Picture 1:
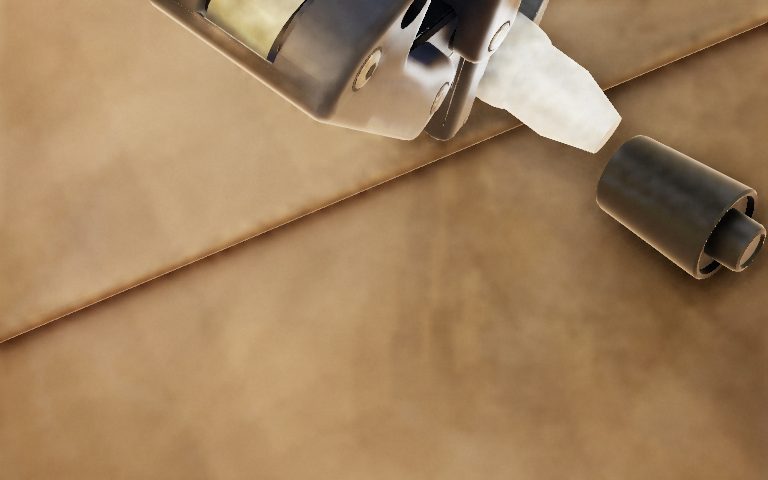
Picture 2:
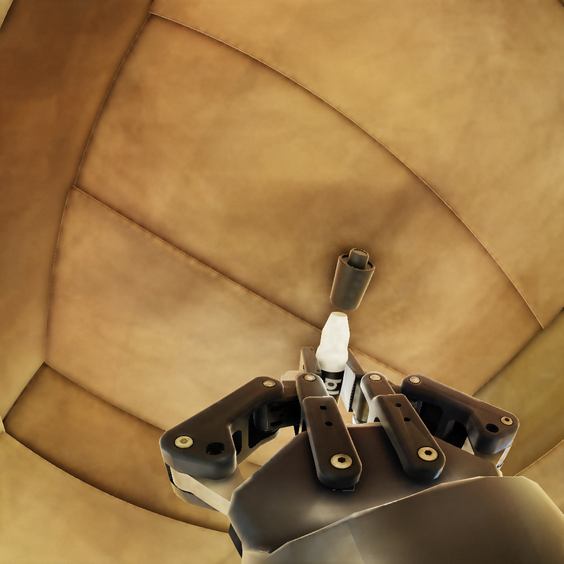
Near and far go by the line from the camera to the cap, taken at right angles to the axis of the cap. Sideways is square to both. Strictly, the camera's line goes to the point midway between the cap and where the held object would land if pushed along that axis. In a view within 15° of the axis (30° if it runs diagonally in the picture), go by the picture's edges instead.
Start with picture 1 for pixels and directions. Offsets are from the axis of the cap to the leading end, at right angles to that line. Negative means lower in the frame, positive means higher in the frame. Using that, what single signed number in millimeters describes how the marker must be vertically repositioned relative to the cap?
-4.2 mm
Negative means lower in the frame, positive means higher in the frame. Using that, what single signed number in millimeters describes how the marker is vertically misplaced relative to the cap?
+4.2 mm
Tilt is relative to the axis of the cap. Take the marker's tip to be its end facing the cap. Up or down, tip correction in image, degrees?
Up 5.2°
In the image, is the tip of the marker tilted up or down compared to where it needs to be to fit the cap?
down
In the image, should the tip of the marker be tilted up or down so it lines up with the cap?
up
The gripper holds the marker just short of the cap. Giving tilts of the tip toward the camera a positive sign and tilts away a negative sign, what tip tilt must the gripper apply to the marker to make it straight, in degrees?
+16.8°
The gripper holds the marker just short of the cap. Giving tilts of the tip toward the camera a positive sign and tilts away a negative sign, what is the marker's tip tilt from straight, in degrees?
-16.8°
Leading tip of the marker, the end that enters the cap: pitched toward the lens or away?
Away
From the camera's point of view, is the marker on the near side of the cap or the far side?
The near side.
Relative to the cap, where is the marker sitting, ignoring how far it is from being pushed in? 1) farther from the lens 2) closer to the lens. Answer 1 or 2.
2
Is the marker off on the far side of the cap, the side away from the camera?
No
